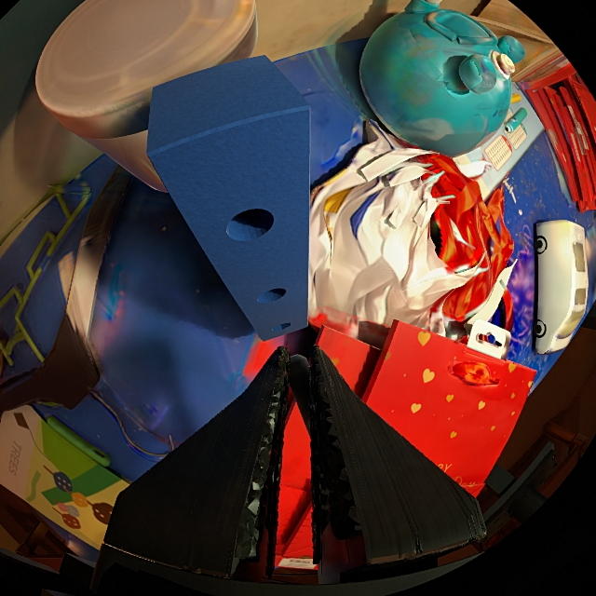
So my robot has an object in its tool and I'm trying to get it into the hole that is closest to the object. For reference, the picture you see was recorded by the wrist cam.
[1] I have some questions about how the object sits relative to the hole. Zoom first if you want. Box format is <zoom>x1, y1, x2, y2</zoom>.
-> <zoom>180, 240, 370, 430</zoom>
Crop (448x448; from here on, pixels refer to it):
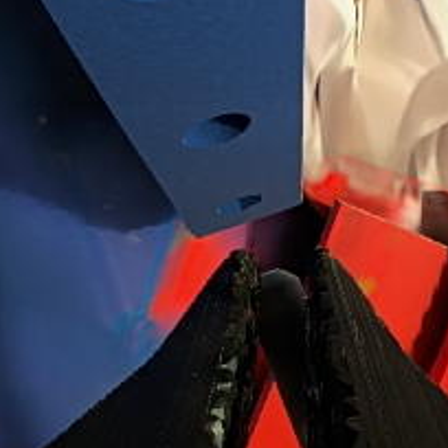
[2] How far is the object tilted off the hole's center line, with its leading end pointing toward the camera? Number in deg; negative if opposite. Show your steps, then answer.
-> If it were straight, the object would be seen about 80° from end-on
It's seen about 95° from end-on
Its rear end leans 95 - 80 = 15° away from the camera, so its leading end points toward the camera
Answer: 15
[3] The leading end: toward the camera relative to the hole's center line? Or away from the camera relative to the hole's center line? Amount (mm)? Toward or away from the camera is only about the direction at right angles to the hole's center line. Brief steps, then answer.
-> Leading end at [265, 274], hole at [216, 131]
Gap along the axis ≈ 28.3 mm
Pushed straight in, it lands at [213, 122]
Its miss has a component of 9.5 px toward the camera
Scale that way ≈ 2.19 px/mm
Offset = 9.5 / 2.19 = 4.3 mm
Answer: Toward, 4.3 mm
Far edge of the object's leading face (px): [264, 272]
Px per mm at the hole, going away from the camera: 2.1
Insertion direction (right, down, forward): [-0.33, -0.88, 0.35]
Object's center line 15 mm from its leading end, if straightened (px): [296, 360]
